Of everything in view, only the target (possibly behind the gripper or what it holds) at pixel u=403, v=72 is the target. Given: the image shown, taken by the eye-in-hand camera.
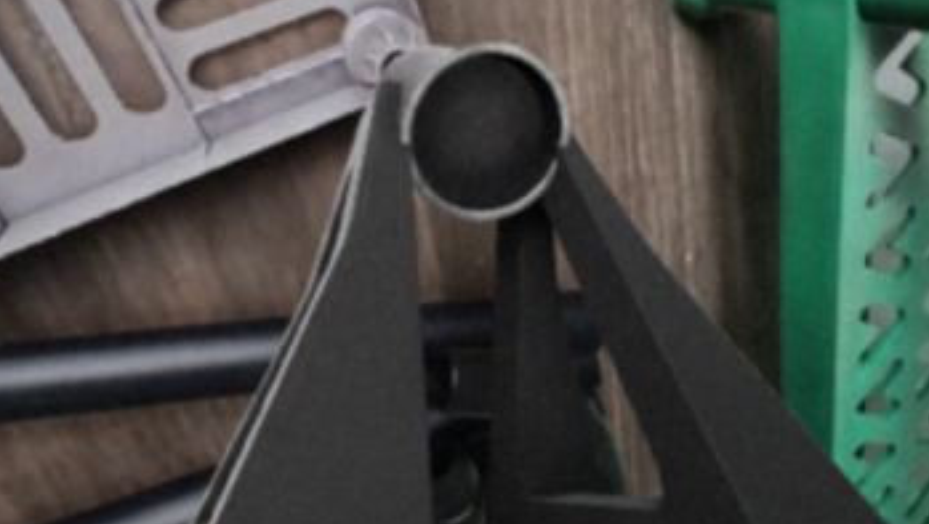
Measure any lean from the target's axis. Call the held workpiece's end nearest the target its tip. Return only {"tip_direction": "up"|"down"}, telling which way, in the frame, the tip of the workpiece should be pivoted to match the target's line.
{"tip_direction": "up"}

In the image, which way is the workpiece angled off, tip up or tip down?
Tip down

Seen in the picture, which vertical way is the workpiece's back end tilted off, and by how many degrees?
Up, 7°

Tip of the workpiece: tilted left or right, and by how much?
Left by 2°

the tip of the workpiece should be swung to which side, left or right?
right
